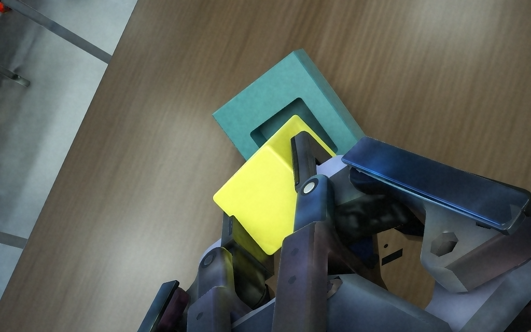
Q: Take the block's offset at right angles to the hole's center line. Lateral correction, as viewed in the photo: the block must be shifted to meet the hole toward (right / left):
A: Left

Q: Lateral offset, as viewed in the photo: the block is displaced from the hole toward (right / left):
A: Right

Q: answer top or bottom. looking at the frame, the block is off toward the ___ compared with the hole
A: bottom

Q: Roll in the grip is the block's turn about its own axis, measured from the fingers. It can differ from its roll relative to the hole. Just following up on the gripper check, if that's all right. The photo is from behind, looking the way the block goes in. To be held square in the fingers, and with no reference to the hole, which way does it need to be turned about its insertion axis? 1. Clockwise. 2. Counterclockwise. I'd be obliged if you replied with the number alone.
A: 1

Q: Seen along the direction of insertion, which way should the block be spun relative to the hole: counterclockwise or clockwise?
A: It should be spun clockwise.

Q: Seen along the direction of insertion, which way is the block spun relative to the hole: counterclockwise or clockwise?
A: It's spun counterclockwise.

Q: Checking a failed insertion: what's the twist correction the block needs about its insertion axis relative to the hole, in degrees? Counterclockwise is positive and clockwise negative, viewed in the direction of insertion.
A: -8°
